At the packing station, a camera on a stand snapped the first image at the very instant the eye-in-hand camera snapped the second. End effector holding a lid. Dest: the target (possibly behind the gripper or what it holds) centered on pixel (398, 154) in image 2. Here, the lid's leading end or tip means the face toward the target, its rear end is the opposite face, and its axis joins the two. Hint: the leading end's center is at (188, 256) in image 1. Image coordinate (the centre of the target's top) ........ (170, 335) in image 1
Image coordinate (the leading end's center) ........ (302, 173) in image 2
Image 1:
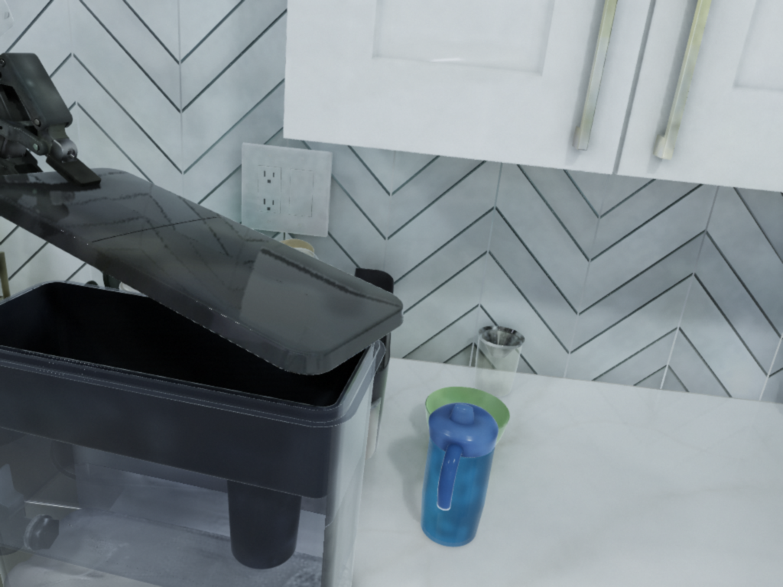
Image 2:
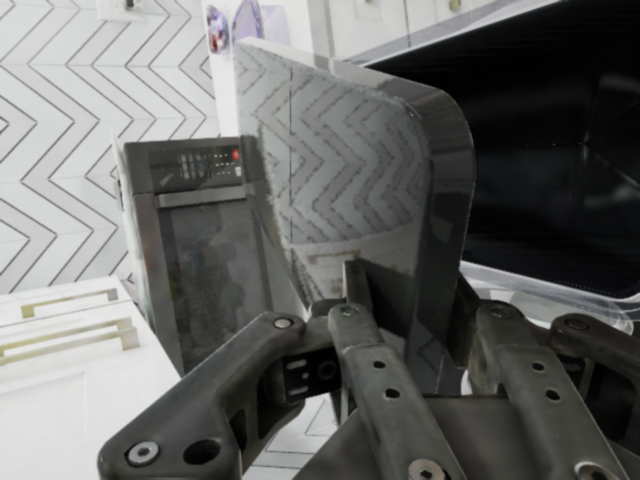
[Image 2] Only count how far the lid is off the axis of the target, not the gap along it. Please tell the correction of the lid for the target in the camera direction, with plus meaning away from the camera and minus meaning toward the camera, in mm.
-12.7 mm
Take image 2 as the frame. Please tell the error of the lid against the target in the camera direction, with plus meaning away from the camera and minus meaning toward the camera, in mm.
+12.7 mm
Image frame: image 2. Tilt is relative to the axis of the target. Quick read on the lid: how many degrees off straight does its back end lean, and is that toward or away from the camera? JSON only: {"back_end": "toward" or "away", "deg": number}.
{"back_end": "away", "deg": 10}
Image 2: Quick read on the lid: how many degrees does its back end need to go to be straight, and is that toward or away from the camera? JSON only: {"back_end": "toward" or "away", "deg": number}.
{"back_end": "toward", "deg": 10}
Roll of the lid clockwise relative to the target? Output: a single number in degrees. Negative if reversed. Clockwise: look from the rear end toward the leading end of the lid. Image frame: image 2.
16
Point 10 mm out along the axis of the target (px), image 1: (170, 322)
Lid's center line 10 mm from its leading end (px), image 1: (190, 243)
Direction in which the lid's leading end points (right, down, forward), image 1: [-0.26, 0.89, 0.38]
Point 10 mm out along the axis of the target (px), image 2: (385, 155)
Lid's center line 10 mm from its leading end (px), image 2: (285, 174)
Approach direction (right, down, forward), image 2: [0.88, -0.16, 0.45]
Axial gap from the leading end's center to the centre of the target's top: 60.9 mm
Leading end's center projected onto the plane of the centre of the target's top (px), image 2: (386, 164)
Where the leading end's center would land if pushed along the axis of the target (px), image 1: (190, 334)
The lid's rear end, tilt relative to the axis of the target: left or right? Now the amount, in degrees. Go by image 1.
9° right
